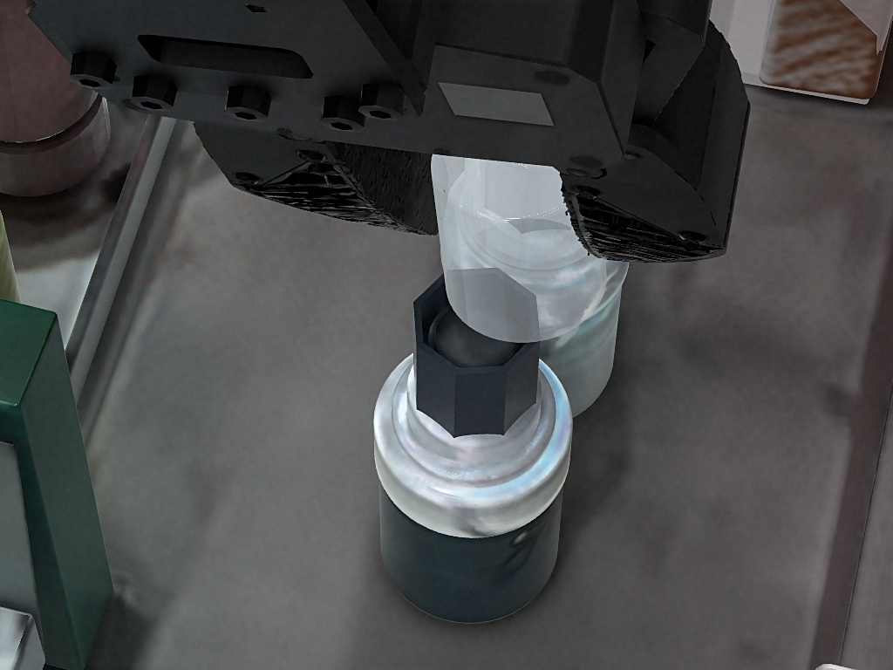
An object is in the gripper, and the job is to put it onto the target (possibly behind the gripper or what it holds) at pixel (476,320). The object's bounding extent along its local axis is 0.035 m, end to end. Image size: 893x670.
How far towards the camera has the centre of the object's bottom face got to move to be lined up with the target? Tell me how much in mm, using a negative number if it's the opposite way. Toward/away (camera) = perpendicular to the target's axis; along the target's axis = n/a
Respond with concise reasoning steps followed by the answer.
Lower end at [525, 279], target at [476, 320]
Gap along the axis ≈ 4.6 mm
Pushed straight on, it lands at [525, 292]
Its miss has a component of 30.2 px further from the camera
Scale that way ≈ 4.32 px/mm
Offset = 30.2 / 4.32 = 7.0 mm
=> 7.0
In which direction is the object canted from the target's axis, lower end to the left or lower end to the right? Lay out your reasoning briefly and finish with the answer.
Lower end at [525, 279]
30 mm back along its center line: [516, 176]
If it were straight, that would be at [531, 190]
The difference has a component of 15.2 px to the left
At about 5.4 px/mm, that's 15.2 / 5.4 = 2.8 mm
Its top leans asin(2.8 / 30) = 5° that way, so its lower end points to the right
=> Right
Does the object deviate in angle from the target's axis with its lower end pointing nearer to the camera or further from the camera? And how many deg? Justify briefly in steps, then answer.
If it were straight, the object would be seen about 33° from end-on
It's seen about 40° from end-on
Its top leans 40 - 33 = 7° further from the camera, so its lower end points nearer to the camera
=> Nearer, 7 degrees
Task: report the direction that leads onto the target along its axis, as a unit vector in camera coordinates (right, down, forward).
[-0.01, 0.53, 0.85]
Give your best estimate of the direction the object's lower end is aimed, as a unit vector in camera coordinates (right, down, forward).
[0.08, 0.62, 0.78]
